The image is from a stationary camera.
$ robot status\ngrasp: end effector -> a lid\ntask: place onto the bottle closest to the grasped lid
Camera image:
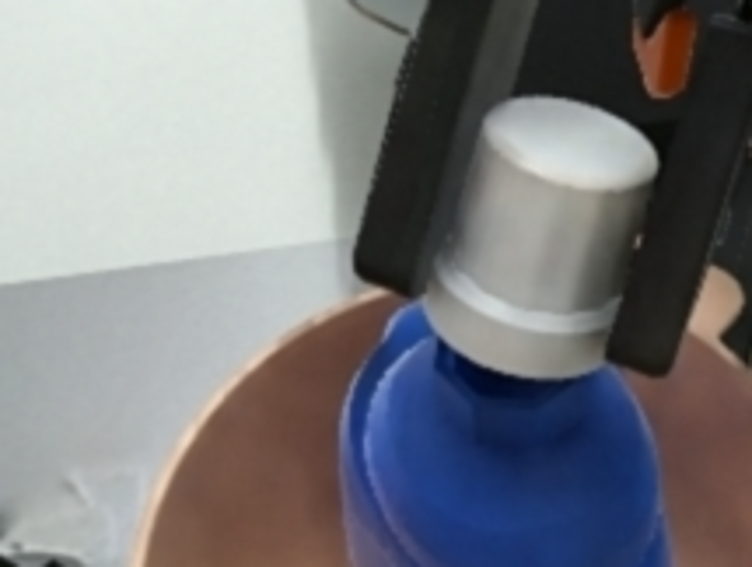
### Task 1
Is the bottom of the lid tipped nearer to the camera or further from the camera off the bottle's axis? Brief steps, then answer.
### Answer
Bottom at (524, 312)
20 mm back along its center line: (565, 167)
If it were straight, that would be at (524, 195)
The difference has a component of 36.7 px further from the camera
At about 6.78 px/mm, that's 36.7 / 6.78 = 5.4 mm
Its back end leans asin(5.4 / 20) = 16° that way, so its bottom points nearer to the camera
Final answer: nearer

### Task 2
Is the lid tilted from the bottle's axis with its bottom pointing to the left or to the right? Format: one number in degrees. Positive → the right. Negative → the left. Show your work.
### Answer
Bottom at (524, 312)
20 mm back along its center line: (565, 167)
If it were straight, that would be at (524, 195)
The difference has a component of 41.6 px to the right
At about 9.46 px/mm, that's 41.6 / 9.46 = 4.4 mm
Its back end leans asin(4.4 / 20) = 13° that way, so its bottom points to the left
Final answer: -13
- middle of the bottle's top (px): (512, 345)
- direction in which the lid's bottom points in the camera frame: [-0.27, 0.79, 0.55]
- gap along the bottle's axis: 7.7 mm
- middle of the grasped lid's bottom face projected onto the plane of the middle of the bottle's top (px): (524, 350)
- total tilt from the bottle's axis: 20 degrees
